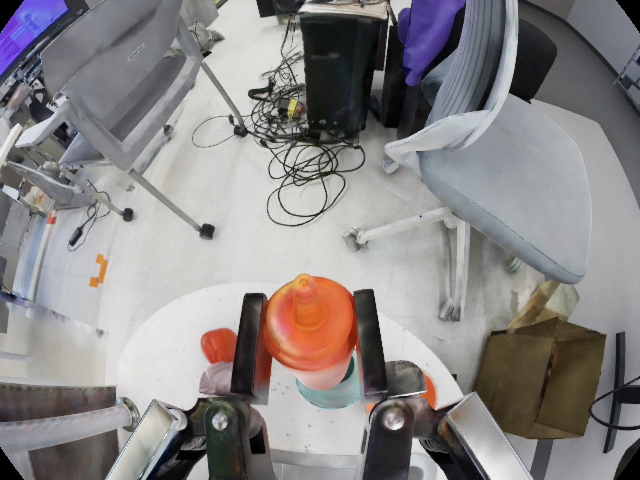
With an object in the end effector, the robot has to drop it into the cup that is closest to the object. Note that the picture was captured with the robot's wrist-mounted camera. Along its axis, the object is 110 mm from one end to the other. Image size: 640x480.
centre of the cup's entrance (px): (332, 376)
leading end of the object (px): (320, 364)
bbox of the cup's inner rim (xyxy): [297, 342, 367, 408]
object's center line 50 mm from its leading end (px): (318, 353)
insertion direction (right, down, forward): [0.07, 0.36, 0.93]
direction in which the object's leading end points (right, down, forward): [0.02, 0.55, 0.84]

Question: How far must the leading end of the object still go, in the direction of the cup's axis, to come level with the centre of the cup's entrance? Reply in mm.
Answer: Can't tell exactly when looking along the axis: probably 0 to 12 mm. A look from the side would help.
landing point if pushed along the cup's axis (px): (321, 363)
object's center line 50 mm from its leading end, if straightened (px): (313, 375)
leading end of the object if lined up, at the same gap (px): (332, 377)

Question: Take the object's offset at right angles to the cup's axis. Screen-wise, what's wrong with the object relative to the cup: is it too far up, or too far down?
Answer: It's too far up on the screen.

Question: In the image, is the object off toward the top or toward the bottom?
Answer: Top

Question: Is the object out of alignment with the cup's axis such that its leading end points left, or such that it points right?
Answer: left

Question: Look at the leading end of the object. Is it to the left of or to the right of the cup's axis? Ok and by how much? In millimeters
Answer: left, 7.2 mm

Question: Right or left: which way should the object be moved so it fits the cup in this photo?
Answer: right

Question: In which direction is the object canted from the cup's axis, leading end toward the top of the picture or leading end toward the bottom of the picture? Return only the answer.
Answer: down

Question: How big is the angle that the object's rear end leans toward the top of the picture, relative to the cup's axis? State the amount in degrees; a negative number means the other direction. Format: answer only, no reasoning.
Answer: 12
